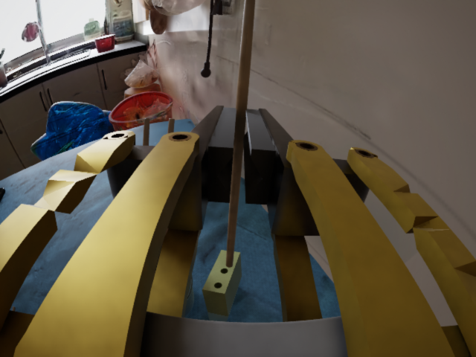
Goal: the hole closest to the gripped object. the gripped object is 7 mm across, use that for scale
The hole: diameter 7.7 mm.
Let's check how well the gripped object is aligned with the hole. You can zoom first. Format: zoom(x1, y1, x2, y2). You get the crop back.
zoom(180, 210, 280, 310)
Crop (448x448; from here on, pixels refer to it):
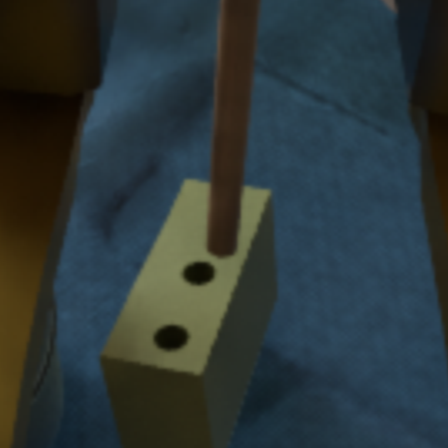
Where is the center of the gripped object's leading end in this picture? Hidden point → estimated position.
(221, 246)
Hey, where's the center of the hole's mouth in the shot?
(198, 273)
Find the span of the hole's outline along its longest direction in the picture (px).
34 px
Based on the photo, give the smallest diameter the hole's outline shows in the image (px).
23 px
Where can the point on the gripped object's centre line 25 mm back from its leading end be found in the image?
(226, 176)
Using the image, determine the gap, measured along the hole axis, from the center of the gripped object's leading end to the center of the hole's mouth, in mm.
8.7 mm
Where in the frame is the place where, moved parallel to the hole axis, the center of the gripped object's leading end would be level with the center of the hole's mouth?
(224, 274)
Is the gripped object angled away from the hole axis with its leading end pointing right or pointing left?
left
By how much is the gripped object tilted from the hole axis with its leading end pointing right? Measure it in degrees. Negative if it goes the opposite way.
-5
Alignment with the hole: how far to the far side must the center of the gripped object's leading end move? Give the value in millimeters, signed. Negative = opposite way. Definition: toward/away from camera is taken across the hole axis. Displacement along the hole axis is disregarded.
1.2
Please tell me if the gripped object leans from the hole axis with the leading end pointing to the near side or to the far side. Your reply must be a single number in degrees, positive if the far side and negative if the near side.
12
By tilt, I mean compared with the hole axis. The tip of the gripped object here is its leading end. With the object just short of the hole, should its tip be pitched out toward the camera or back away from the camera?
Out toward the camera
